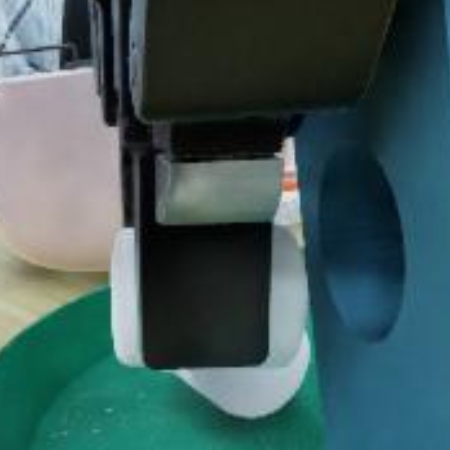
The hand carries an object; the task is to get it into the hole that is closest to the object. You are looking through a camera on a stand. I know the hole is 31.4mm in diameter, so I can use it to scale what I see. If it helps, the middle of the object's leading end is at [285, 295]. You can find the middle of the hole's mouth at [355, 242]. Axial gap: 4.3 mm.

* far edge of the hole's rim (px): [320, 249]
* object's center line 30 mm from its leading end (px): [128, 296]
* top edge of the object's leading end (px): [283, 224]
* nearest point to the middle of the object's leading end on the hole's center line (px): [327, 245]
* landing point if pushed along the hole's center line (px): [307, 293]
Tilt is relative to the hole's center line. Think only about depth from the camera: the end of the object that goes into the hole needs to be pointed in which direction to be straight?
Toward the camera
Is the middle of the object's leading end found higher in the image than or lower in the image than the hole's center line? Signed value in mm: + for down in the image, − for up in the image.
7.8
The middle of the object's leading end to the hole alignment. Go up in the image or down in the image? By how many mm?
up, 7.8 mm
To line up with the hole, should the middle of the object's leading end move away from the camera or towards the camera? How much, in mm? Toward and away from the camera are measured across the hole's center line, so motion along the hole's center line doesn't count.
towards, 25.9 mm
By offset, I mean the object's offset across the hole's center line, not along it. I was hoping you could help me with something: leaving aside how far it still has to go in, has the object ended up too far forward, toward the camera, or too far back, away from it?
back
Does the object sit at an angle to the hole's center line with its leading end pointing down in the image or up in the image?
down
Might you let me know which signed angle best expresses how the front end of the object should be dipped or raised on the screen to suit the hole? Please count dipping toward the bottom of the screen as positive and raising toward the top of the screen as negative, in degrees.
-6°
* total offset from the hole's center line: 27.1 mm
